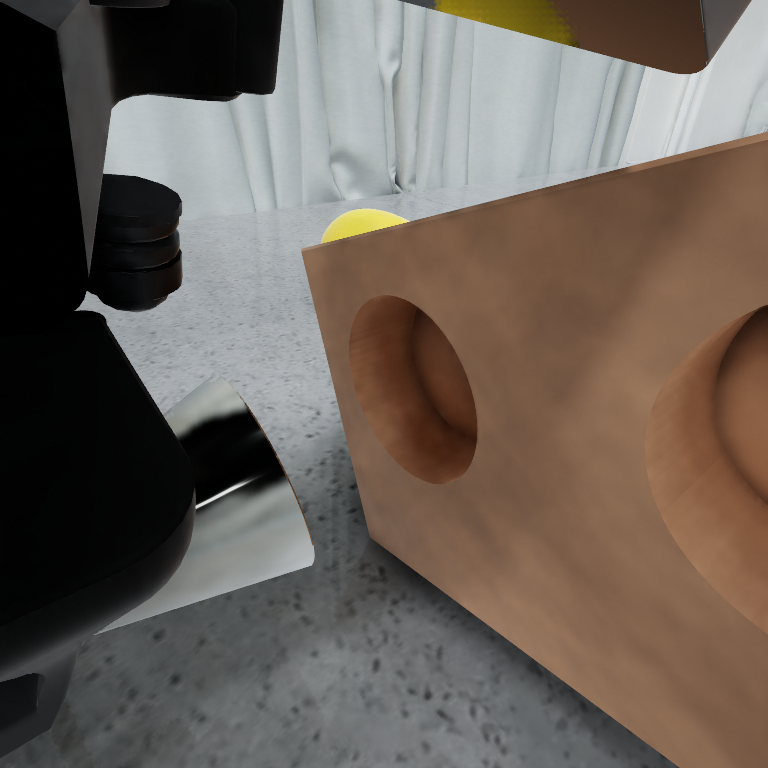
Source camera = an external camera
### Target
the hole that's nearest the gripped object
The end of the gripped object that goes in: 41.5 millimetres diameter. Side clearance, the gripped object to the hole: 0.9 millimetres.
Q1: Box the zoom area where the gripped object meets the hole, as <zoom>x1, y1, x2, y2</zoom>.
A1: <zoom>130, 200, 550, 620</zoom>
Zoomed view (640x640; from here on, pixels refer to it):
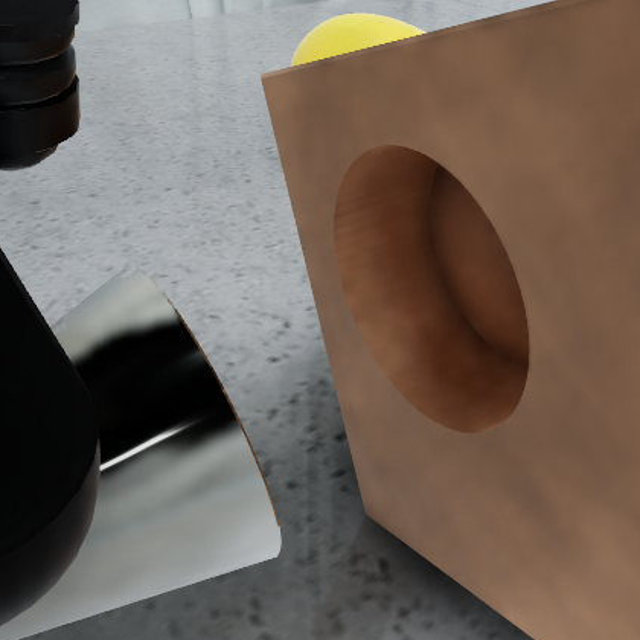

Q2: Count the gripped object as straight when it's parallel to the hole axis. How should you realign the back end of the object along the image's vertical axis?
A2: Tilt it up

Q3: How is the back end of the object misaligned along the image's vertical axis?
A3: Tilted down

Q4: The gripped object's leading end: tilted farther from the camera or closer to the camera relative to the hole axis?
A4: closer

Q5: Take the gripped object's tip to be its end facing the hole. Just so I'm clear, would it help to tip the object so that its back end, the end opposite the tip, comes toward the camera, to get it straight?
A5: Yes

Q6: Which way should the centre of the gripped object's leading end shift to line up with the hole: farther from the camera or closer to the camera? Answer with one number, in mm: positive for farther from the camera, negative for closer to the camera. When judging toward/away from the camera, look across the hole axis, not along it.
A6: -8.4

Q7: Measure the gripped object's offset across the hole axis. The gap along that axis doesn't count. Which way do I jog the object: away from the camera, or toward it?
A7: toward

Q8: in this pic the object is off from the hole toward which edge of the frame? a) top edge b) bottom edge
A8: b

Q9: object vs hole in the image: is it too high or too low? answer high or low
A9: low

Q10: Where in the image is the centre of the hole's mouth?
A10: (416,294)

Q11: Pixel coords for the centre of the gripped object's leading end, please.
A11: (197,411)

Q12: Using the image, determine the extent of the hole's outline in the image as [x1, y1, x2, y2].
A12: [334, 145, 529, 432]

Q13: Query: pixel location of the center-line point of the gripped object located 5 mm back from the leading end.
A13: (161,431)

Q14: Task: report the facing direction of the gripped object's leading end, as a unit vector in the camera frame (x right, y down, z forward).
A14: [0.79, -0.40, 0.47]

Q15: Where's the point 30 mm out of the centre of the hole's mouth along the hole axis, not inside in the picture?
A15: (226,376)

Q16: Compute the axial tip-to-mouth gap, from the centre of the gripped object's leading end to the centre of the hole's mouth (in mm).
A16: 32.9

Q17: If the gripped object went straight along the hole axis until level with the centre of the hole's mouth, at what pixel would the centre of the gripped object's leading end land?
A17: (397,322)

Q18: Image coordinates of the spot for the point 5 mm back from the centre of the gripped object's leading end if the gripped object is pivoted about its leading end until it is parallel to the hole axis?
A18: (160,428)
